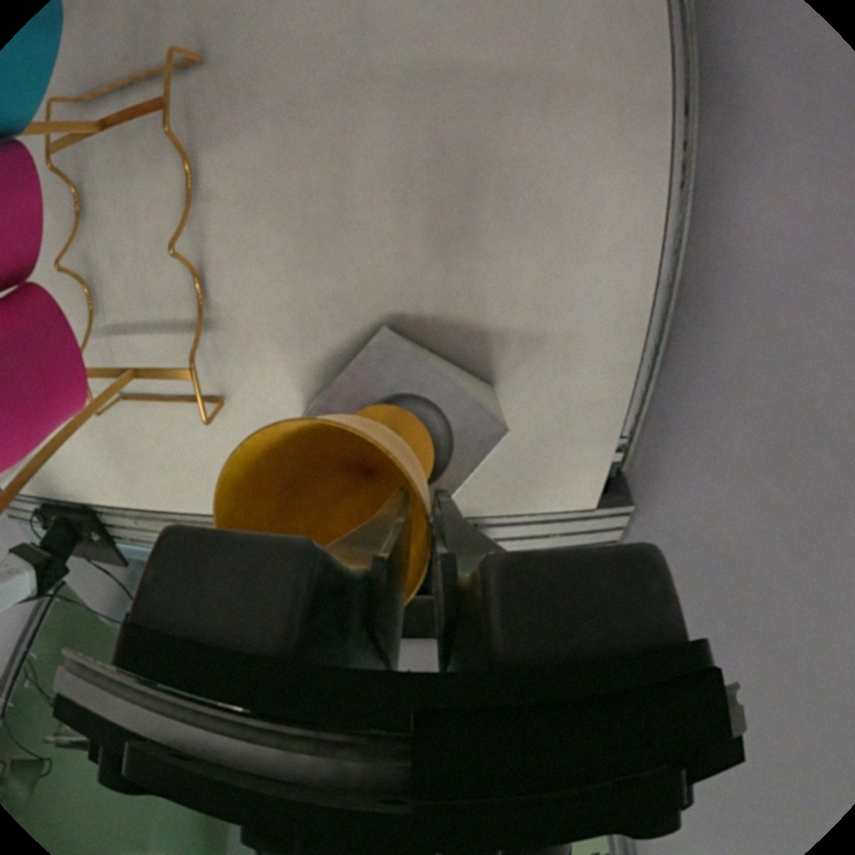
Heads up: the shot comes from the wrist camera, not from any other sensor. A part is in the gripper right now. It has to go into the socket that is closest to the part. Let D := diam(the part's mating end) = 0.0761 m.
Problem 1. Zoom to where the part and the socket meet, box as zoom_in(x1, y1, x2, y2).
zoom_in(180, 270, 500, 590)
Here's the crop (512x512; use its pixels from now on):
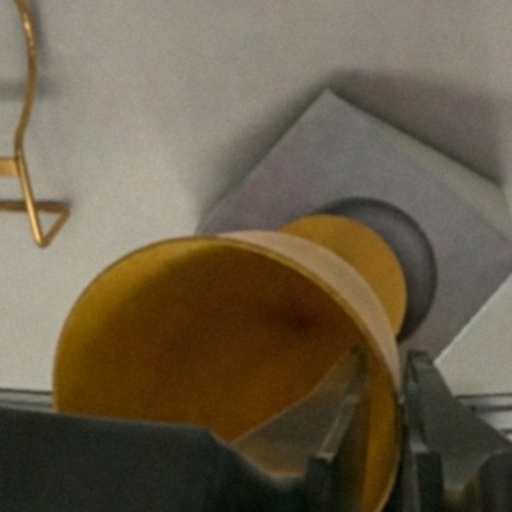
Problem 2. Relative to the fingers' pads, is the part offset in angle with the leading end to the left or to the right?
Right
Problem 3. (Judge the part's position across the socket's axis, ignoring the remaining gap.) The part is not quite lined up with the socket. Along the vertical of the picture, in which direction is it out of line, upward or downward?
Downward
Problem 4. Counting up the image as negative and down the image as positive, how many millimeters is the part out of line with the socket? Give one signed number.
+10 mm
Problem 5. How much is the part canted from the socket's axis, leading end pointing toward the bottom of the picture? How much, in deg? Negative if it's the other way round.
-12.6
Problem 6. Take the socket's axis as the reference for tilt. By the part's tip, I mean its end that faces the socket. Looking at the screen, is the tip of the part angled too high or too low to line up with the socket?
Too high
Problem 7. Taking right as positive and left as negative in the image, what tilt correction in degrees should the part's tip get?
3.7°
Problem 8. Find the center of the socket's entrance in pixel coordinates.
[356, 275]
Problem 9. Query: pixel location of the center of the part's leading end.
[325, 295]
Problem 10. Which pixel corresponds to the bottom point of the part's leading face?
[327, 372]
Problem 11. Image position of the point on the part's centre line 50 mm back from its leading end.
[305, 317]
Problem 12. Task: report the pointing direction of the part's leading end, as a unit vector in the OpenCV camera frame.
[0.05, -0.10, 0.99]
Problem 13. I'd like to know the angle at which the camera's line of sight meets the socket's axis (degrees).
11.1°
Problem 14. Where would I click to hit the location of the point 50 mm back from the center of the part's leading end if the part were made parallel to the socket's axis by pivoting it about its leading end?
[297, 289]
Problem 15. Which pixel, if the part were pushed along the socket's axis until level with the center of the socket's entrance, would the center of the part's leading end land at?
[330, 296]
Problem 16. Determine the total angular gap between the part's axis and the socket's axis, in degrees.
13.2°
